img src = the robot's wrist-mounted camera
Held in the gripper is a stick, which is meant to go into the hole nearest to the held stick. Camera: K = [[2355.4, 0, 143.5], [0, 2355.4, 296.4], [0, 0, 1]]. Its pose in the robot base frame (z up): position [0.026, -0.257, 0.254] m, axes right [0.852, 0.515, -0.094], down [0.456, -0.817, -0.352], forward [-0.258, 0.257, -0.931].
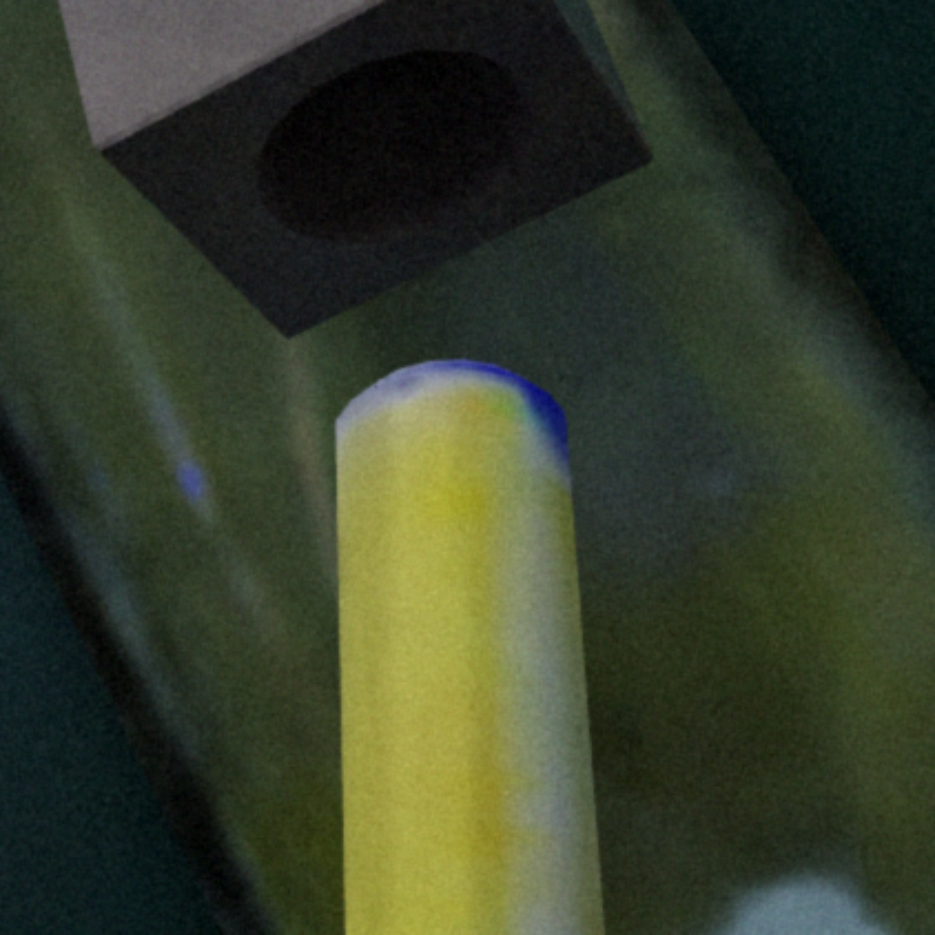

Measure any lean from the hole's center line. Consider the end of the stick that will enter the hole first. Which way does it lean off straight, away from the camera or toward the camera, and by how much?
Toward the camera, 3.2°

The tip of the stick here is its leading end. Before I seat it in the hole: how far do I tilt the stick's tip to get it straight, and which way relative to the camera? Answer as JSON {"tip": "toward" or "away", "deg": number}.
{"tip": "away", "deg": 3.2}

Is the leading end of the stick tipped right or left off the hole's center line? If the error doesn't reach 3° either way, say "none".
right

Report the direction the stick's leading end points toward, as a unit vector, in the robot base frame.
[-0.50, 0.85, -0.17]

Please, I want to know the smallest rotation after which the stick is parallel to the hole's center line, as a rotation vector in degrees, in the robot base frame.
[-6, -1, 13]

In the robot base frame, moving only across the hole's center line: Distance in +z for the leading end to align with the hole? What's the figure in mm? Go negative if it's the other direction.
14

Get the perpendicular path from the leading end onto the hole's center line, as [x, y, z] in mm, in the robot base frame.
[-2.0, 3.2, 13.7]

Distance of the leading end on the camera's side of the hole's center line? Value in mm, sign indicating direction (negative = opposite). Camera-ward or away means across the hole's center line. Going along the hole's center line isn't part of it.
-14

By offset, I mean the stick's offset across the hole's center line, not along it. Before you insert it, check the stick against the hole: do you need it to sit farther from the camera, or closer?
Closer
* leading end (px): (448, 398)
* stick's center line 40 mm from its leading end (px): (468, 818)
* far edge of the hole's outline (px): (424, 233)
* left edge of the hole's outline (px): (259, 198)
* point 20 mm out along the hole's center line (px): (455, 321)
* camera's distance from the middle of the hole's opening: 22.0 cm
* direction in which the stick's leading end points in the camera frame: [0.02, -0.86, 0.51]
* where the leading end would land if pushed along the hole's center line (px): (398, 245)
